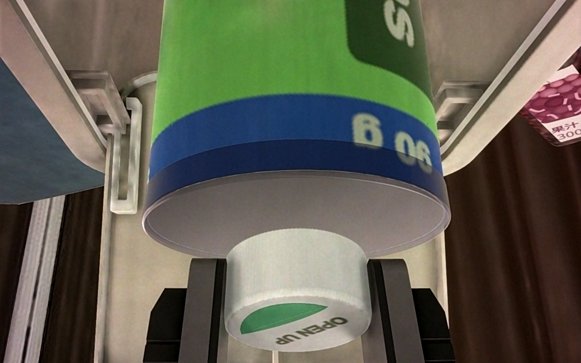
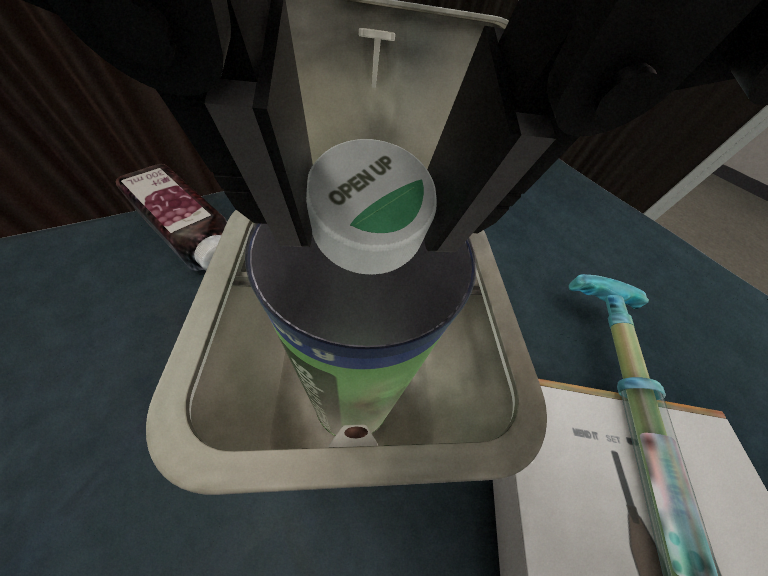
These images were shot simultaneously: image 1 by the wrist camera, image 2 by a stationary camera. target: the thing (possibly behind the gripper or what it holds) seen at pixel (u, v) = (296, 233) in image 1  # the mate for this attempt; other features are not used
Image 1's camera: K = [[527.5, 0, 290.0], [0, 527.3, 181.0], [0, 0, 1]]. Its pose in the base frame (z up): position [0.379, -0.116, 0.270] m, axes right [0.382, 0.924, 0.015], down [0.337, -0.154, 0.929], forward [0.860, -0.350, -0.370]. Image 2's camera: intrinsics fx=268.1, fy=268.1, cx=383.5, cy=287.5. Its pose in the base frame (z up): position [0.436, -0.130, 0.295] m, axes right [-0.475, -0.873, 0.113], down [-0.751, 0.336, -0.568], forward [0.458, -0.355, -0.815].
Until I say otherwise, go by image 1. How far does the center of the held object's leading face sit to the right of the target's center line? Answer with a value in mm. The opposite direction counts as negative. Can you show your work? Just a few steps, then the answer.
Leading end at (295, 265), target at (296, 233)
Gap along the axis ≈ 7.4 mm
Pushed straight on, it lands at (295, 233)
Its miss has a component of 0.8 px to the left
Scale that way ≈ 4.46 px/mm
Offset = 0.8 / 4.46 = 0.2 mm
=> -0.2

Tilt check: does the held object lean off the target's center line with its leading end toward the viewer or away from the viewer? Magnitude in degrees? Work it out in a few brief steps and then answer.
If it were straight, the held object would be seen about 77° from end-on
It's seen about 61° from end-on
Its rear end leans 77 - 61 = 16° toward the viewer, so its leading end points away from the viewer
=> away, 16 deg

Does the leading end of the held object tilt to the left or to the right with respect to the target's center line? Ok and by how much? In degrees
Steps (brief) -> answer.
Leading end at (295, 265)
10 mm back along its center line: (297, 308)
If it were straight, that would be at (296, 312)
The difference has a component of 0.6 px to the right
At about 4.77 px/mm, that's 0.6 / 4.77 = 0.1 mm
Its rear end leans asin(0.1 / 10) = 1° that way, so its leading end points to the left
=> left, 1 deg

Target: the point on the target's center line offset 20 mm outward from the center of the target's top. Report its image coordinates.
(297, 324)

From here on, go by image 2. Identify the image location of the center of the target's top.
(366, 241)

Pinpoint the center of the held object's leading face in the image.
(368, 222)

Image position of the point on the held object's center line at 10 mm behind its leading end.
(372, 199)

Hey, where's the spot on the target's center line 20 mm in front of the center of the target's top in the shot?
(371, 181)

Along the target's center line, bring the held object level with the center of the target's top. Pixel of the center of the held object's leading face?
(367, 241)
